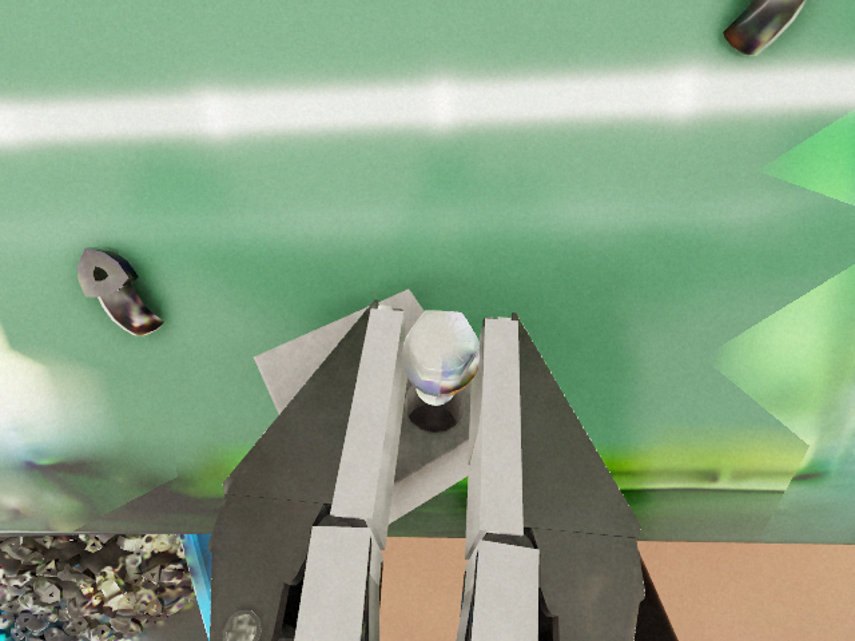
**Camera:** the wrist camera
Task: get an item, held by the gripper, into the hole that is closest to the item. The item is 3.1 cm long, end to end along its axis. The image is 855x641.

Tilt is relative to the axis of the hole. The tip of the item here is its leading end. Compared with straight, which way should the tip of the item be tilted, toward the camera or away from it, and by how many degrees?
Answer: Toward the camera, 10°
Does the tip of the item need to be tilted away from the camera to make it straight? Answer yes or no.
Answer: no
